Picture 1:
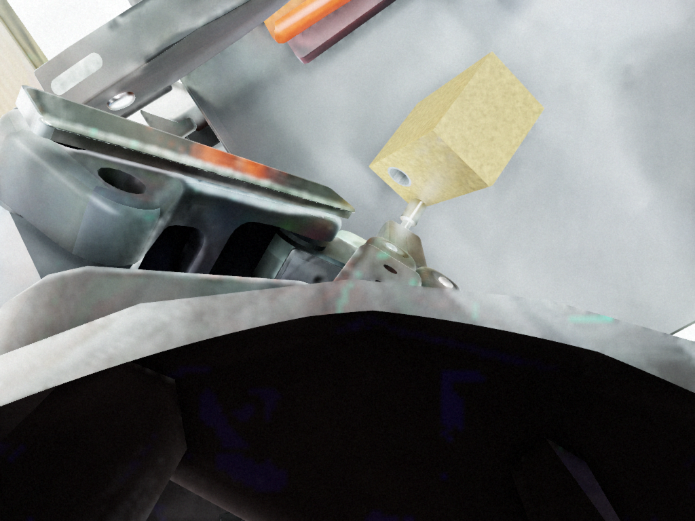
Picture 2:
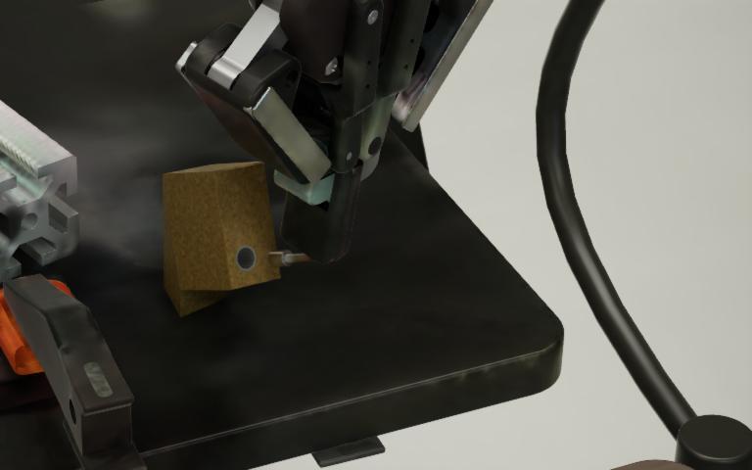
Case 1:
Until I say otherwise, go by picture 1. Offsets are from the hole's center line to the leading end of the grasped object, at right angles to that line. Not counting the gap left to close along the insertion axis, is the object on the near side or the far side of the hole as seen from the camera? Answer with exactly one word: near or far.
far

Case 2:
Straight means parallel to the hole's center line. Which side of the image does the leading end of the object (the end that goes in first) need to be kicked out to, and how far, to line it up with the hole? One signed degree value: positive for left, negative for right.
-4°

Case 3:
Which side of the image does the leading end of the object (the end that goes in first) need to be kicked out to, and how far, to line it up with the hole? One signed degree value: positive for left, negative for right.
-4°

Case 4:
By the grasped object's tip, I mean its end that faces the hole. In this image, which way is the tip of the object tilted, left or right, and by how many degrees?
Left, 4 degrees

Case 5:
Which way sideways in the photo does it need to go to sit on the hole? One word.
left

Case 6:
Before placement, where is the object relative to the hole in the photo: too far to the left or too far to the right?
It's too far to the right.
